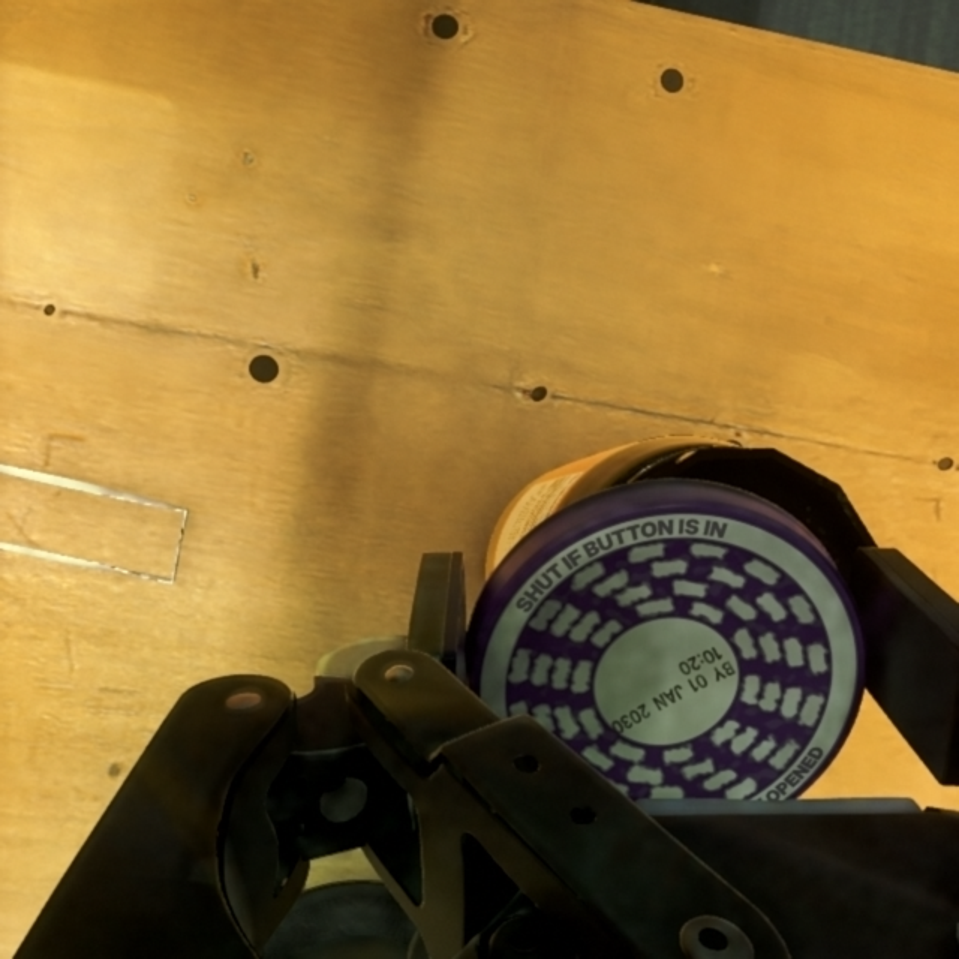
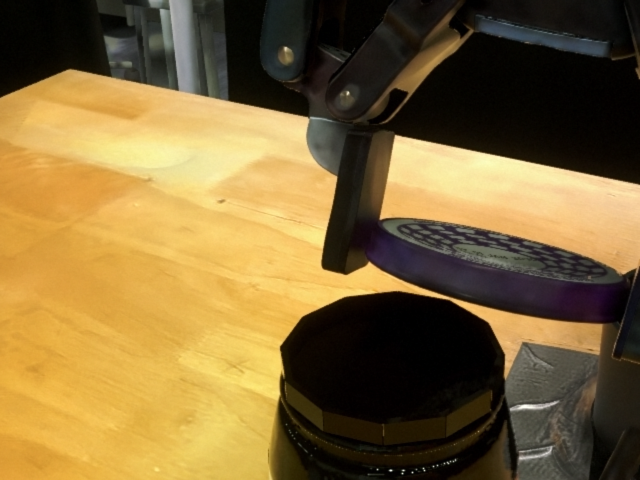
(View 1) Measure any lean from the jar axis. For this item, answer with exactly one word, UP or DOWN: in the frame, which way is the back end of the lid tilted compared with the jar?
DOWN

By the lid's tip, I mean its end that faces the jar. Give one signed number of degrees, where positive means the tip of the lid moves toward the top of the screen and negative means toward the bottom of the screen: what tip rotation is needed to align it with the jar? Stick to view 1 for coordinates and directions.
-24

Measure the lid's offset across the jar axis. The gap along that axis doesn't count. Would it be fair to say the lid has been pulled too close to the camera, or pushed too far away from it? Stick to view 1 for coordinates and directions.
pulled

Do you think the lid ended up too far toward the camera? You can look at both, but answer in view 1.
Yes

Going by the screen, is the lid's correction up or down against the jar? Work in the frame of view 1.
The correction is up on the screen.

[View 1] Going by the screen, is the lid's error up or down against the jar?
The error is down on the screen.

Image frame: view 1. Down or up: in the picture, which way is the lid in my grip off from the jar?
down
